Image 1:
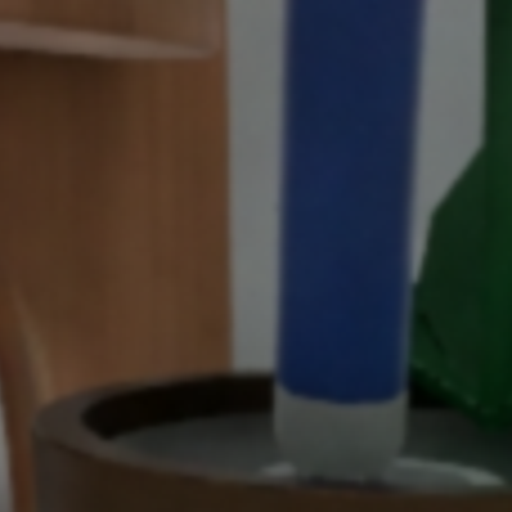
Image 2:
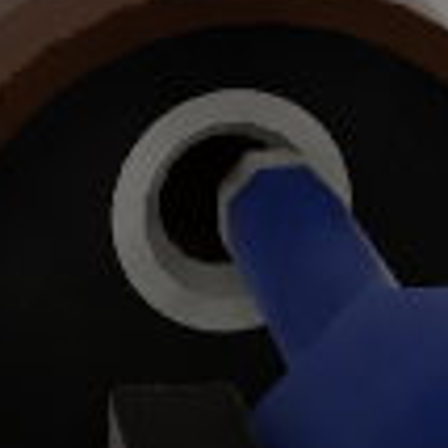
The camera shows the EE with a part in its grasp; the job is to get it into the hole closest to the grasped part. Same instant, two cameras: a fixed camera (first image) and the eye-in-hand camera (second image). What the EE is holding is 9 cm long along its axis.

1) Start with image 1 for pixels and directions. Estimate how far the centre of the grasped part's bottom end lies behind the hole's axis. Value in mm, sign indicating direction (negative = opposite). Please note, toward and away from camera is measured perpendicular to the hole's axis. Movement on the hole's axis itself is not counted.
-0.3
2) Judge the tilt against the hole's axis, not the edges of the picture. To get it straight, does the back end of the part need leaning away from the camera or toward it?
Away from the camera
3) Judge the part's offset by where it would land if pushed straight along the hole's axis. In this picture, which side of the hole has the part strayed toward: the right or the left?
It has strayed toward the left.
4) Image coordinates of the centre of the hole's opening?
(378, 482)
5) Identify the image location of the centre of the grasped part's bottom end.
(338, 464)
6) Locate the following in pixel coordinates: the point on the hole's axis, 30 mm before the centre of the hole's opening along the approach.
(379, 125)
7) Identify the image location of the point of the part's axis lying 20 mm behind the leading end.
(347, 232)
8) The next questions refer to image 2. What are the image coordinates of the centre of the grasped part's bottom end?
(268, 198)
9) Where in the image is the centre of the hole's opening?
(231, 210)
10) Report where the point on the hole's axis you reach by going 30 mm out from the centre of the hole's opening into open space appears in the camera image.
(336, 377)
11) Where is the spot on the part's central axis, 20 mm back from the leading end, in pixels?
(317, 280)
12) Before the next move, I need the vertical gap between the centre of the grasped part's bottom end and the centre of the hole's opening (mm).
1.6 mm
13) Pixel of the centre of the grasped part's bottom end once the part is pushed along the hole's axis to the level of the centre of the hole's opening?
(263, 190)
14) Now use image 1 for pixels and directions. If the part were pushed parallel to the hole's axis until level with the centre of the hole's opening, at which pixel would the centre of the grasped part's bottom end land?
(338, 482)
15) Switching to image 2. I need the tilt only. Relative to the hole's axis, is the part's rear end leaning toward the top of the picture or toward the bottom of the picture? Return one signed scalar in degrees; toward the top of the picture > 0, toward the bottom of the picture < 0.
6
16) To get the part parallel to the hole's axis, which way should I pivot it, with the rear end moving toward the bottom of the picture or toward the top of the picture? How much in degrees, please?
Down, 6 degrees
